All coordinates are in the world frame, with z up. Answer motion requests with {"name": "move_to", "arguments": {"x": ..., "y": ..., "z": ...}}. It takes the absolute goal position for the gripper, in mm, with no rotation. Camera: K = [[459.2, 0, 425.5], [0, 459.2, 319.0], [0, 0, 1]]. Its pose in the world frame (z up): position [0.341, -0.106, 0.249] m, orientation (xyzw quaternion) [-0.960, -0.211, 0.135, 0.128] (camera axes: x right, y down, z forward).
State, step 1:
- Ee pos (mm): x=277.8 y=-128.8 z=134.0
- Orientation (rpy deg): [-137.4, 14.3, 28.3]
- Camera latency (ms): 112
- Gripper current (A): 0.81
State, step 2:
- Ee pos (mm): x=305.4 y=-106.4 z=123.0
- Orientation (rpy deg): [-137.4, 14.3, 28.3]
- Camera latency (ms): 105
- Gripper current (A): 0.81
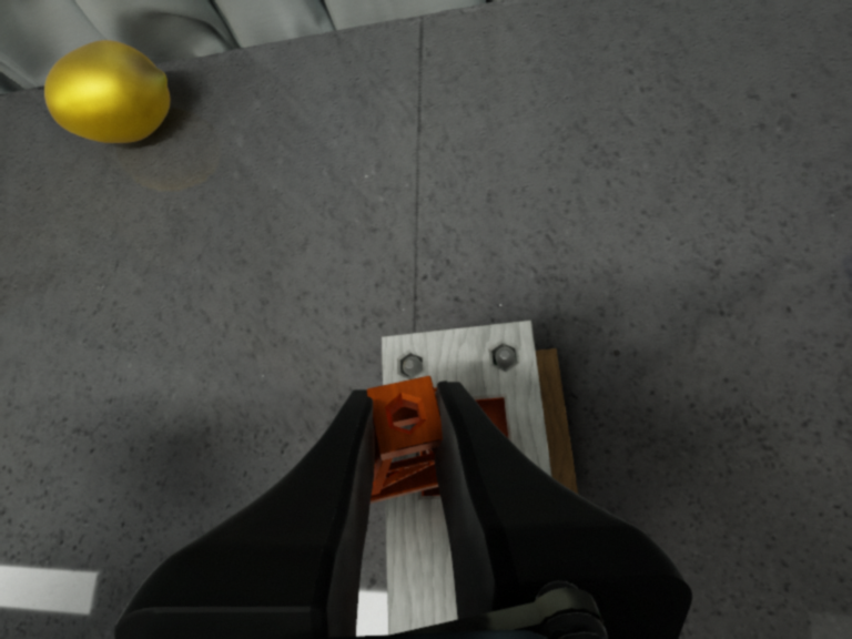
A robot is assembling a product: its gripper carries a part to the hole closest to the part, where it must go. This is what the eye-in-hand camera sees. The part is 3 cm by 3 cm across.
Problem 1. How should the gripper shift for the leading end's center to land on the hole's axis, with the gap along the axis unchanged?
{"name": "move_to", "arguments": {"x": 321.6, "y": -98.0, "z": 123.0}}

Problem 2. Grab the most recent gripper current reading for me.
0.81 A

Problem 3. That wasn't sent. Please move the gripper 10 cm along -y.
{"name": "move_to", "arguments": {"x": 305.4, "y": -206.4, "z": 123.0}}

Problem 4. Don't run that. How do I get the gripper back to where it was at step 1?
{"name": "move_to", "arguments": {"x": 277.8, "y": -128.8, "z": 134.0}}
